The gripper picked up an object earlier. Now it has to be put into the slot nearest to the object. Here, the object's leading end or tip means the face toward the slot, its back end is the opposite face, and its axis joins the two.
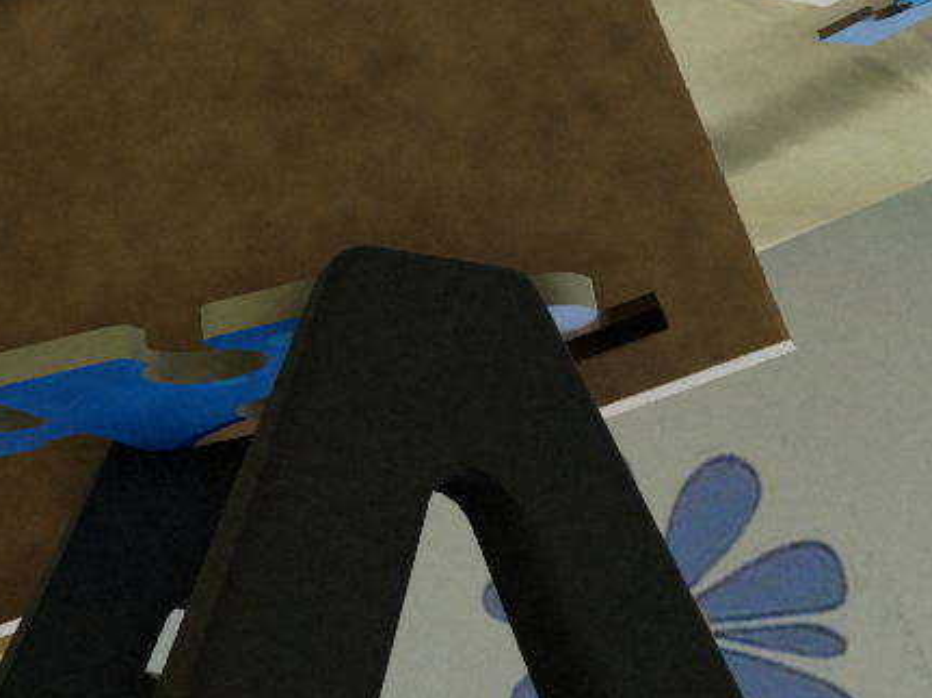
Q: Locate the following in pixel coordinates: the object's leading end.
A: (323,404)
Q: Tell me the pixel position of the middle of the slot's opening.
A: (402,405)
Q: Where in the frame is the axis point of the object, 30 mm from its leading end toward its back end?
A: (162,332)
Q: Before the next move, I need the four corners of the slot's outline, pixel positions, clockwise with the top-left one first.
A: (149,478), (654,291), (668,328), (159,515)
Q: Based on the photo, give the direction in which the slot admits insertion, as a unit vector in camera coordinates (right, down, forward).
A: [0.26, 0.25, 0.93]
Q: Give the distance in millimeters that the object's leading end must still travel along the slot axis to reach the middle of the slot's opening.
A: Can't tell exactly when looking along the axis: probably 24 to 43 mm. A side view would help.
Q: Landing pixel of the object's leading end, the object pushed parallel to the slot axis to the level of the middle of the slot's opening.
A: (407,405)
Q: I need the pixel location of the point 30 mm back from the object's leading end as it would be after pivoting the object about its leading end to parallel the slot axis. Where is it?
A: (199,402)
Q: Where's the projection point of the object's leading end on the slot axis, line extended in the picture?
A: (317,404)
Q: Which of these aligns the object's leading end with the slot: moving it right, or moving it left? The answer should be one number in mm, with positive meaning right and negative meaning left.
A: -0.6
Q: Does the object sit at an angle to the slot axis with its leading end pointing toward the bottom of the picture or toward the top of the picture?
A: Down
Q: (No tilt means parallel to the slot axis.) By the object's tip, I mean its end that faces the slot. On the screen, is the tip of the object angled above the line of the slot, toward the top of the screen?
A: No
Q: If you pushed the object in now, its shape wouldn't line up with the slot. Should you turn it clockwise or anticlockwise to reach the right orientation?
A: Turn it anticlockwise.
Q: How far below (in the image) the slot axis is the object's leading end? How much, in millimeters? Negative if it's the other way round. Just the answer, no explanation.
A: 0.0
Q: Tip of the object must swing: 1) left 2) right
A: 1
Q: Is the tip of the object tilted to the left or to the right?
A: The tip is tilted to the right.
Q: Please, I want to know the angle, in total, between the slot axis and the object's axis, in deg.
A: 10°
